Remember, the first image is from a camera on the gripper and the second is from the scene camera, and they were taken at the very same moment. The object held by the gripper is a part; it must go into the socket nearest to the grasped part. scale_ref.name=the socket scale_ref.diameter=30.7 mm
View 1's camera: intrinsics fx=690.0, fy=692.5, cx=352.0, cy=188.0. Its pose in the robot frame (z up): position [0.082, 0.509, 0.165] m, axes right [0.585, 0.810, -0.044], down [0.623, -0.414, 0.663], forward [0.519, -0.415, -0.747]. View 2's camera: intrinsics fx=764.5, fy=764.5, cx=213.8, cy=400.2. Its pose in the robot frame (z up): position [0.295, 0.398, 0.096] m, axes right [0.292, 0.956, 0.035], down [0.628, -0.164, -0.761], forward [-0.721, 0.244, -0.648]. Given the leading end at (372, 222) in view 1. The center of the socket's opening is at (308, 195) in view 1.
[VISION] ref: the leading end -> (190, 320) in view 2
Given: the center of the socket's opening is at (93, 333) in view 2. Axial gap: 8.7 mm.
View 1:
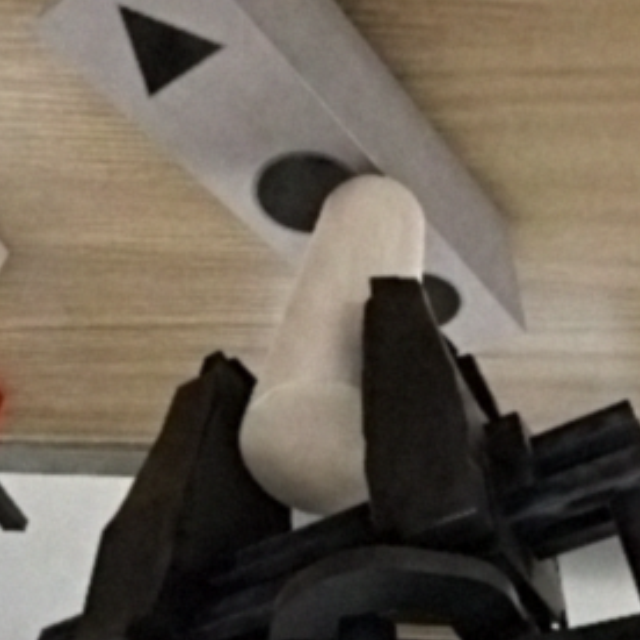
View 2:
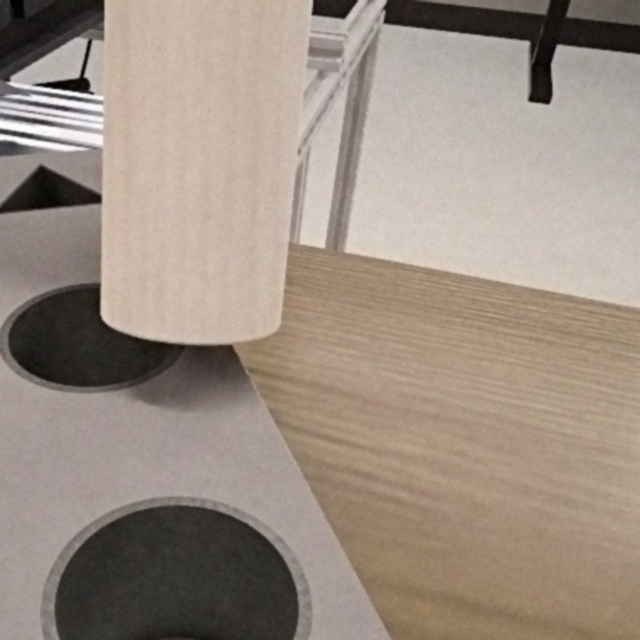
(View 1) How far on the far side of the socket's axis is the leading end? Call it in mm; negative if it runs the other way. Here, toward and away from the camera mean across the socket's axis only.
0

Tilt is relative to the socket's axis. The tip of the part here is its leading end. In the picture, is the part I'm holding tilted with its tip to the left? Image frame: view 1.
No

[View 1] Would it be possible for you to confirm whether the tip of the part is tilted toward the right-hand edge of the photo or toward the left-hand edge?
It is tilted toward the right-hand edge.

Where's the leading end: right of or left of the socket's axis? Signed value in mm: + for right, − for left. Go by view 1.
19

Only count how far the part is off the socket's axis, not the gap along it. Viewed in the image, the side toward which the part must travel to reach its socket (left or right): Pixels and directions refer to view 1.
Left

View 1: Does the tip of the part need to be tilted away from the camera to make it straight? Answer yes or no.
no
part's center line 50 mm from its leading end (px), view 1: (351, 318)
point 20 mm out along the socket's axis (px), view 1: (301, 244)
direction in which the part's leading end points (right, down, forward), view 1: [0.12, -0.38, 0.92]
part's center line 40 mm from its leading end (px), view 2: (204, 59)
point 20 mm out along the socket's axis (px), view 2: (85, 233)
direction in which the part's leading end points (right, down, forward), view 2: [-0.06, 0.93, 0.35]
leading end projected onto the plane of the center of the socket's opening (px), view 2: (190, 362)
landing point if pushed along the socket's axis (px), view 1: (373, 202)

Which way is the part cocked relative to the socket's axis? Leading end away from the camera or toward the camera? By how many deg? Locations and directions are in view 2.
toward, 19 degrees
